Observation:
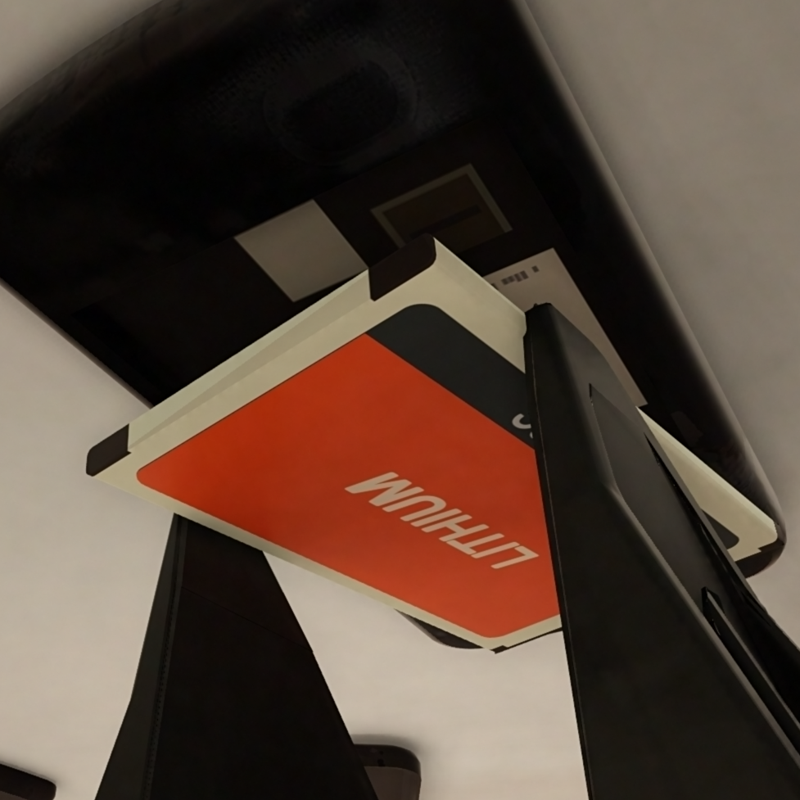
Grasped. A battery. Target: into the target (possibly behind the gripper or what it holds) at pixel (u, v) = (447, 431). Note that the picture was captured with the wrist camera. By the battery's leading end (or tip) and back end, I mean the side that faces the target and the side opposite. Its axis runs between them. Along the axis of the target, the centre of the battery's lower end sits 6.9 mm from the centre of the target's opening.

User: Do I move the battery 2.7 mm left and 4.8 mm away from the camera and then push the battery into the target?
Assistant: No. That move goes the wrong way. Swing the battery's back end 3° left and 4° towards the camera, pivoting on its leading end. Roll it 10° clockwise, as seen from its back end. Shift the battery 2.7 mm left and 4.8 mm towards the camera. Then guide it straight in.
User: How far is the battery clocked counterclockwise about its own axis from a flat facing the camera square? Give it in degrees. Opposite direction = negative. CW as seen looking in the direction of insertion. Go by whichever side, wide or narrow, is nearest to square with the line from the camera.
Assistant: +33
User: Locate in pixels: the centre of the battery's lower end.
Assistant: (470, 490)
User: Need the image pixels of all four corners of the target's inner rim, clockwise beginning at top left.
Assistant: (65, 313), (494, 106), (735, 520), (420, 613)
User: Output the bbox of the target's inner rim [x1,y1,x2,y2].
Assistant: [65, 106, 735, 613]
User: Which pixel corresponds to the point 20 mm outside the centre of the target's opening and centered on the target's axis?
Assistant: (453, 553)
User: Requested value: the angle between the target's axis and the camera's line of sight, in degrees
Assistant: 52
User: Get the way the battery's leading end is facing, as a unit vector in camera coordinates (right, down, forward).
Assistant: [-0.08, -0.86, 0.50]
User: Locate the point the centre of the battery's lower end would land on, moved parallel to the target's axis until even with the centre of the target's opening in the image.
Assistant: (467, 451)
